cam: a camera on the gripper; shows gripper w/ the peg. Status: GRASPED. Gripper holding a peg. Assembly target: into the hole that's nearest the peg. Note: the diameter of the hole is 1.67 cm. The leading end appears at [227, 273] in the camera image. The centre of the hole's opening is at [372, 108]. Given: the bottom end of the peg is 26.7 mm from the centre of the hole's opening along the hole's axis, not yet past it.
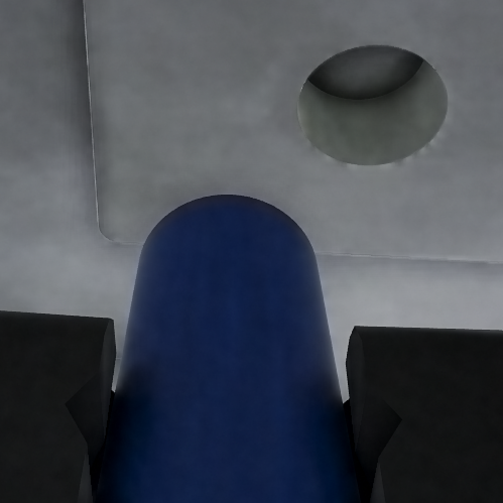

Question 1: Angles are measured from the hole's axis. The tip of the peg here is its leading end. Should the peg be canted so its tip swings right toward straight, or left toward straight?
Right
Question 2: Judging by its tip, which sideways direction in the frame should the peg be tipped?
Right
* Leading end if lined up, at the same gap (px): [404, 287]
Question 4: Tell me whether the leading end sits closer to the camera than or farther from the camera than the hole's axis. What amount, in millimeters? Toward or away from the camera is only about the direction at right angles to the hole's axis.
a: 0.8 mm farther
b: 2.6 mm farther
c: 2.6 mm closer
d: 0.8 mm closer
c
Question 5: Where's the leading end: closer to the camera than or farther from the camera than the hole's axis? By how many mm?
Closer, 2.6 mm
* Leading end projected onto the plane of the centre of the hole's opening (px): [234, 98]
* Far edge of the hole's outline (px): [373, 165]
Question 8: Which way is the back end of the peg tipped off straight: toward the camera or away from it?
The back end is tipped toward the camera.
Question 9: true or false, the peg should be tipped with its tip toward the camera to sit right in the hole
true
